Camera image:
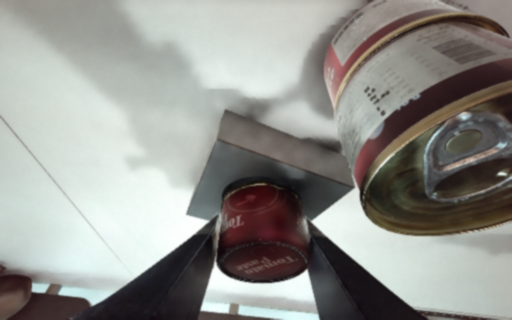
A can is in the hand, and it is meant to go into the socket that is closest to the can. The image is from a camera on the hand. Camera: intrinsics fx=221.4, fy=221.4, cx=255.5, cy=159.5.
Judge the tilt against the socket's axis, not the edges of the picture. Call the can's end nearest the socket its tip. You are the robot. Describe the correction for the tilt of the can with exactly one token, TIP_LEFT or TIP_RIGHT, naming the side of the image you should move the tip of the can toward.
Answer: TIP_RIGHT
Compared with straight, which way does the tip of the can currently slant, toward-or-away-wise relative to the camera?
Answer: Away from the camera
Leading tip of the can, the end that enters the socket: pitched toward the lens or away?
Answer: Away
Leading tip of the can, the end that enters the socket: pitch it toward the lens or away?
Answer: Toward the lens
